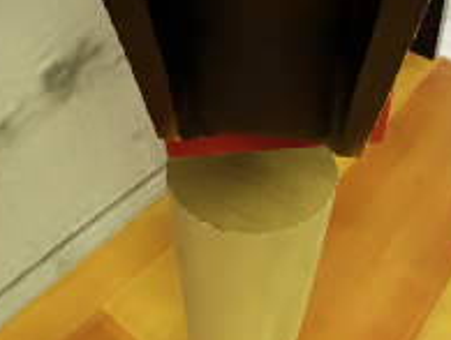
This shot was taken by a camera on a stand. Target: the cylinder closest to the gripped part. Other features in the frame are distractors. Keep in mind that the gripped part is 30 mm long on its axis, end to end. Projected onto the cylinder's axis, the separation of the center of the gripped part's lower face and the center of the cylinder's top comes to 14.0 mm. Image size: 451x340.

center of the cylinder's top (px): [251, 164]

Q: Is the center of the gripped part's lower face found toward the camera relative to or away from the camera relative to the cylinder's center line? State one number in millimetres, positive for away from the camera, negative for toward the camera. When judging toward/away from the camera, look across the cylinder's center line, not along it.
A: 3.2
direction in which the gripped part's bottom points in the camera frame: [0.10, 0.69, 0.71]
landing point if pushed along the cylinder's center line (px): [261, 151]

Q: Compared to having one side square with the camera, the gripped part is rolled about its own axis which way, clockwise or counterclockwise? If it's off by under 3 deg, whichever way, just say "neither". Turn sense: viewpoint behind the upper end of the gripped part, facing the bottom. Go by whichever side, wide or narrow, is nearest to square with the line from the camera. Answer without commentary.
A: counterclockwise
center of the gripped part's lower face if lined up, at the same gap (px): [254, 98]

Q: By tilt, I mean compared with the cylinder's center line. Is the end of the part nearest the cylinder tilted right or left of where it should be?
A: right

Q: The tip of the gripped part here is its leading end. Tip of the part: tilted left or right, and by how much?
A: Right by 2°

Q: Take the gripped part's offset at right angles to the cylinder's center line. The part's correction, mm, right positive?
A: -1.5 mm

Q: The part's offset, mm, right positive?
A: 1.5 mm
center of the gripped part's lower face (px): [264, 85]
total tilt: 2 deg
